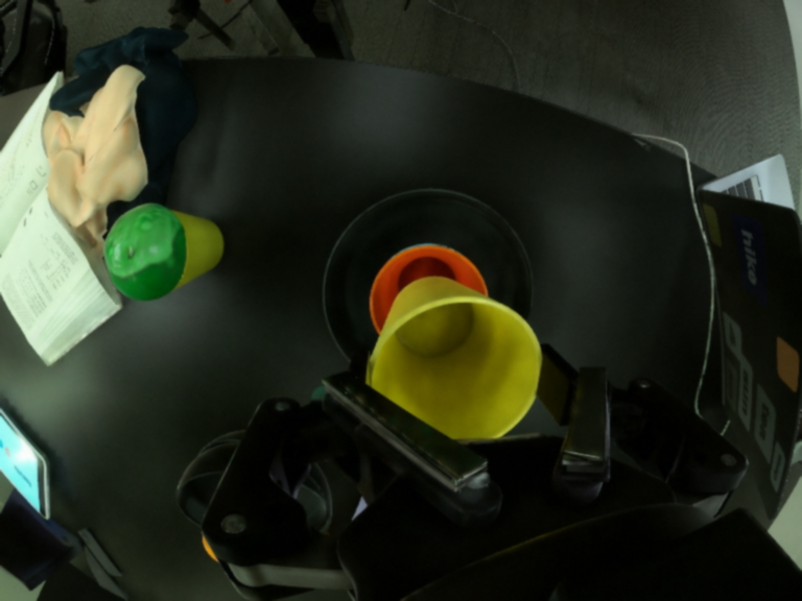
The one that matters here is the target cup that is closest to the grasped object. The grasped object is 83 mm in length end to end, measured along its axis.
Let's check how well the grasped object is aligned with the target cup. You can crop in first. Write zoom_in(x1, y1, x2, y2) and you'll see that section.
zoom_in(320, 190, 520, 390)
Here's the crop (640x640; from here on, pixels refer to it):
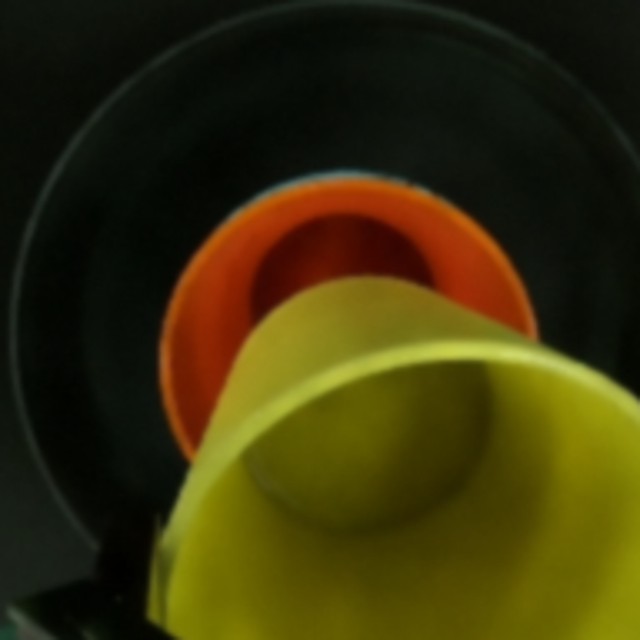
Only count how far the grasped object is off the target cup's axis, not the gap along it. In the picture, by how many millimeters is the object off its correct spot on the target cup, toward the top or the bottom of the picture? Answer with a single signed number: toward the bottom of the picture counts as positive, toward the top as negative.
+6.3 mm
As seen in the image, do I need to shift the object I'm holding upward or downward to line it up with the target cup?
upward
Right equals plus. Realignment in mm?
-2.4 mm
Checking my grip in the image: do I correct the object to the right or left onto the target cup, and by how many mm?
Left, 2.4 mm
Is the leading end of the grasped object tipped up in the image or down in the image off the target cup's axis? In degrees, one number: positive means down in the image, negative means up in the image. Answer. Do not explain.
-5.8
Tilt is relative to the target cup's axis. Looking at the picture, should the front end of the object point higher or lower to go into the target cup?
lower
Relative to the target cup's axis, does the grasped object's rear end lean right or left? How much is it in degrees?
Right, 5.8 degrees
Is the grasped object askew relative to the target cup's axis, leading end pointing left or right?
Left
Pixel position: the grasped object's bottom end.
[362, 409]
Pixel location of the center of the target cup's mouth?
[350, 369]
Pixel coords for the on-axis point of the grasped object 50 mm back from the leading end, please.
[403, 516]
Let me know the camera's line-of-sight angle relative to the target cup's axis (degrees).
12.4 degrees
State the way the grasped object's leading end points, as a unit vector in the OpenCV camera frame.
[-0.05, -0.30, 0.95]
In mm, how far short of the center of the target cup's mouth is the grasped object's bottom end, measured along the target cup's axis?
Can't tell exactly when looking along the axis: about 0 to 24 mm. A side view would help.
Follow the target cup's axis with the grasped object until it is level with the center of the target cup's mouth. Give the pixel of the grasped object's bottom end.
[361, 399]
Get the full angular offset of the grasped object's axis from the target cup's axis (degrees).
8.2 degrees
